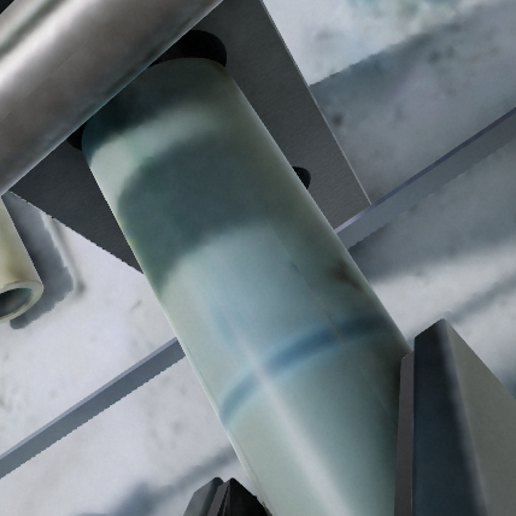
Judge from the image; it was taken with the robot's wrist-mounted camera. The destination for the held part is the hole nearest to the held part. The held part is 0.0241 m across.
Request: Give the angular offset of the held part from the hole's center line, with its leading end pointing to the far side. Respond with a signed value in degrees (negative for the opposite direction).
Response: 6

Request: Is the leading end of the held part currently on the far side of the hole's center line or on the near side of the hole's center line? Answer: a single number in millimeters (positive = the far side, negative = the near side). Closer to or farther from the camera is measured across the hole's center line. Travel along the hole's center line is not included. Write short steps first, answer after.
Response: Leading end at (157, 117), hole at (145, 94)
Gap along the axis ≈ 1.4 mm
Pushed straight in, it lands at (153, 109)
Its miss has a component of 16.6 px to the far side
Scale that way ≈ 3.41 px/mm
Offset = 16.6 / 3.41 = 4.9 mm
So: 4.9

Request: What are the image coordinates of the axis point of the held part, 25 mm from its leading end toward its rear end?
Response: (236, 252)

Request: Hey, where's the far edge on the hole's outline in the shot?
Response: (167, 130)

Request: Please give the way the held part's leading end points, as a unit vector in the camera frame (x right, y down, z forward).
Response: [-0.38, -0.74, 0.55]

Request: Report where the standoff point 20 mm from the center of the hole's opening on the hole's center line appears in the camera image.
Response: (213, 207)
